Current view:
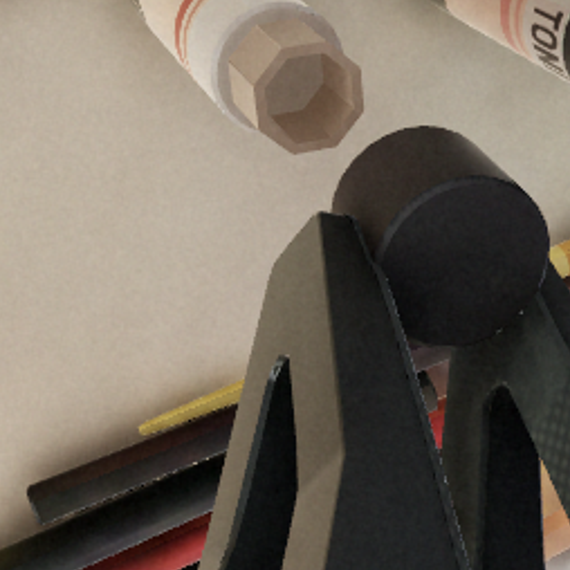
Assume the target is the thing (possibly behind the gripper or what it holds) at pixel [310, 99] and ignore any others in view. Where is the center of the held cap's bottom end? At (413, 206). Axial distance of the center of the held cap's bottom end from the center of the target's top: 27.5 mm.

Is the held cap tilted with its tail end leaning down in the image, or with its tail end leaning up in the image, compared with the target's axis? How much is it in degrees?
2° down

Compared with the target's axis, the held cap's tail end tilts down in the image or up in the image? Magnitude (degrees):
2° down

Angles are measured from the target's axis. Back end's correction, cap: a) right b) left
a

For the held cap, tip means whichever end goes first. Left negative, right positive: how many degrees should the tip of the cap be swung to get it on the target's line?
-3°

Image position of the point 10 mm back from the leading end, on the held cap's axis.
(444, 243)

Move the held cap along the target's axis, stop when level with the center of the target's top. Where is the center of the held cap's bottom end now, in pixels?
(332, 131)

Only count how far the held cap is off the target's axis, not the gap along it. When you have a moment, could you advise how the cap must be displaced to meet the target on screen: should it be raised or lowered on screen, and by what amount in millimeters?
Raised, 4.7 mm

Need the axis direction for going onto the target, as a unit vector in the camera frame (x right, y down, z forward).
[-0.43, -0.40, 0.81]
